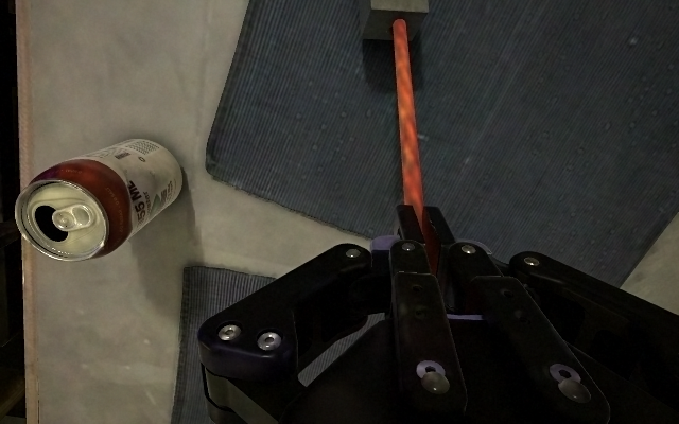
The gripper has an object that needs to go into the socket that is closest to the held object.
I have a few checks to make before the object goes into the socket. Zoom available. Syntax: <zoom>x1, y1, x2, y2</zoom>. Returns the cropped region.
<zoom>330, 0, 440, 110</zoom>
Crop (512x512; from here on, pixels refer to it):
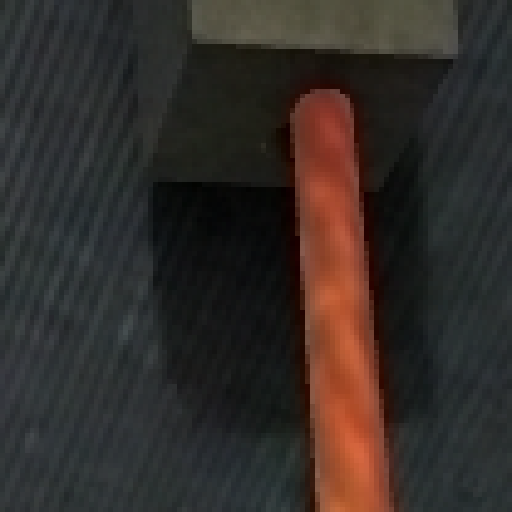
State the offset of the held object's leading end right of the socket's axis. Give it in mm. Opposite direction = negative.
3.6
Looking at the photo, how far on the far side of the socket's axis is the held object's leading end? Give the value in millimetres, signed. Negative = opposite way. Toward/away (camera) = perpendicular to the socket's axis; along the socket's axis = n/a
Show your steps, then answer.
Leading end at (321, 114), socket at (299, 143)
Gap along the axis ≈ 6.7 mm
Pushed straight in, it lands at (318, 72)
Its miss has a component of 67.0 px closer to the camera
Scale that way ≈ 4.03 px/mm
Offset = 67.0 / 4.03 = 16.6 mm
=> -16.6
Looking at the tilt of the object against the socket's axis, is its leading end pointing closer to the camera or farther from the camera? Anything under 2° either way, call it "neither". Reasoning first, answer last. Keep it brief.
If it were straight, the object would be seen about 57° from end-on
It's seen about 31° from end-on
Its rear end leans 57 - 31 = 26° closer to the camera, so its leading end points farther from the camera
=> Farther
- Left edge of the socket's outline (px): (262, 148)
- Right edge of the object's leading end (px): (351, 110)
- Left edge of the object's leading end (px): (292, 119)
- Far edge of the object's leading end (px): (323, 142)
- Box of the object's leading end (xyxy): [292, 86, 351, 142]
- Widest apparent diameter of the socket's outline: 74 px
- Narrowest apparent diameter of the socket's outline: 42 px
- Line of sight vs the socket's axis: 58°
